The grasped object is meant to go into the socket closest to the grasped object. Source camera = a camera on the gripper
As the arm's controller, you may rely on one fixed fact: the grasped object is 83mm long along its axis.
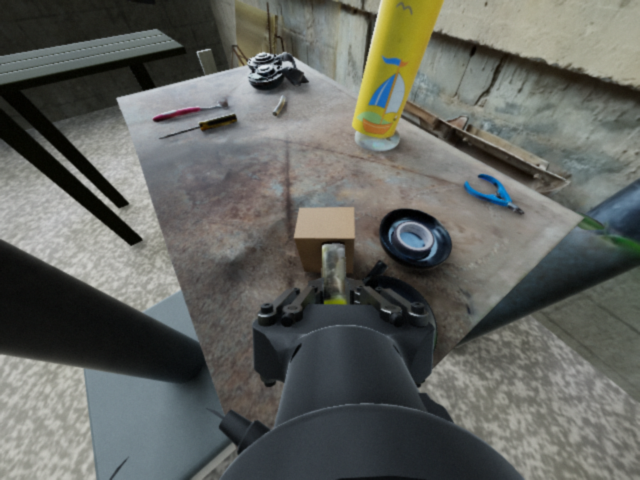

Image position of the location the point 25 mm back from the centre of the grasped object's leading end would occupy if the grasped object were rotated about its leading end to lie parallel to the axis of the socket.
(331, 265)
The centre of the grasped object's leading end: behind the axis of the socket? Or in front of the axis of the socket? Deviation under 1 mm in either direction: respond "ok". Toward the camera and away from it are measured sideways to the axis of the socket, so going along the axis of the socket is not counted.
In front
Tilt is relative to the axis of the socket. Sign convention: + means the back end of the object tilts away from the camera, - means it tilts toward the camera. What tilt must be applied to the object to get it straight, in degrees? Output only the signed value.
-5.0
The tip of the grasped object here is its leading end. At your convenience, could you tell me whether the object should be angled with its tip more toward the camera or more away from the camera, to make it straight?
Away
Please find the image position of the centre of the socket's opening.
(333, 245)
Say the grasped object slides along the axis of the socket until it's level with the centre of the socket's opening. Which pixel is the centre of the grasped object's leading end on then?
(333, 242)
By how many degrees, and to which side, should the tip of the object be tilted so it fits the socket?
4.6° to the right
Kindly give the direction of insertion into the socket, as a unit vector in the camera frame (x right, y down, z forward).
[0.08, -0.80, 0.59]
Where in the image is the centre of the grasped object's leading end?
(333, 245)
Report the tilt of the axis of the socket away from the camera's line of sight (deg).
54.6
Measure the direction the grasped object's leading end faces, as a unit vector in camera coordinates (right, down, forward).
[0.00, -0.85, 0.52]
